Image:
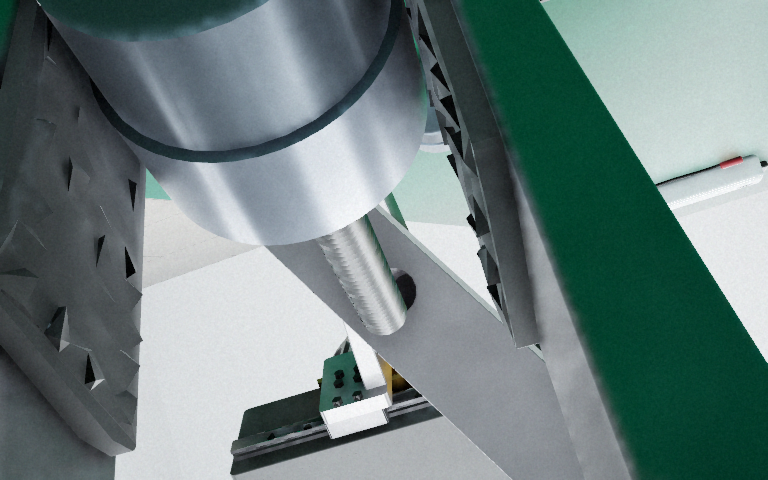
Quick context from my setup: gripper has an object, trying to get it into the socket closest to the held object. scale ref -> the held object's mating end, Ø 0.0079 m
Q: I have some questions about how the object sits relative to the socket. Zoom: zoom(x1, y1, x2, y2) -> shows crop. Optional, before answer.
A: zoom(300, 220, 480, 400)
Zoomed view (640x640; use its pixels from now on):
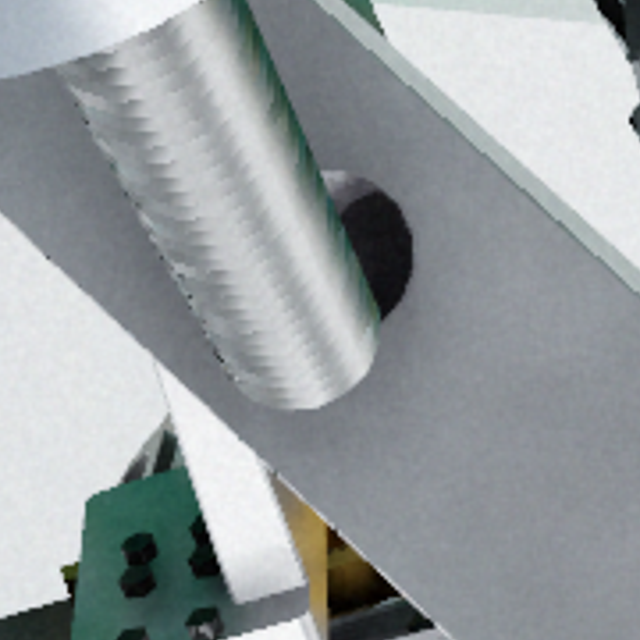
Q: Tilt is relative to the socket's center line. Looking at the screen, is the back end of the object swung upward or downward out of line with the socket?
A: upward
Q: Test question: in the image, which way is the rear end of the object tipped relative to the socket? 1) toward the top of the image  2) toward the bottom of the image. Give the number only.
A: 1
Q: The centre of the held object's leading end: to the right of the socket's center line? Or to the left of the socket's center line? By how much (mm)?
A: 0.2 mm right
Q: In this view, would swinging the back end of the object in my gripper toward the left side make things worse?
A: Yes
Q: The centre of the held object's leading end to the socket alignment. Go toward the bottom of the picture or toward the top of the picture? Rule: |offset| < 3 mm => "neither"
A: Up
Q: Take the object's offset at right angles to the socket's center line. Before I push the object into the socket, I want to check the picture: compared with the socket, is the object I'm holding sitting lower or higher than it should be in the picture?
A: lower
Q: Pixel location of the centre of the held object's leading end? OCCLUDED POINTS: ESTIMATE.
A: [298, 331]
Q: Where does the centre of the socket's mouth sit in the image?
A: [330, 255]
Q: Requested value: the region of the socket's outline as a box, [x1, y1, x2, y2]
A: [248, 171, 413, 338]
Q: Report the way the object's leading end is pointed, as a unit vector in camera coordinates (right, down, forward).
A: [0.18, 0.44, 0.88]
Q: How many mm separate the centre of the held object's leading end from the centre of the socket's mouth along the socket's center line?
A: Unclear from nearly end-on: about 0 to 15 mm. A look from the side would settle it.
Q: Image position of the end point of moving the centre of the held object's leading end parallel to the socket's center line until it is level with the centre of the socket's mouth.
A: [334, 330]
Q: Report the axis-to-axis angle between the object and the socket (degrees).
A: 22
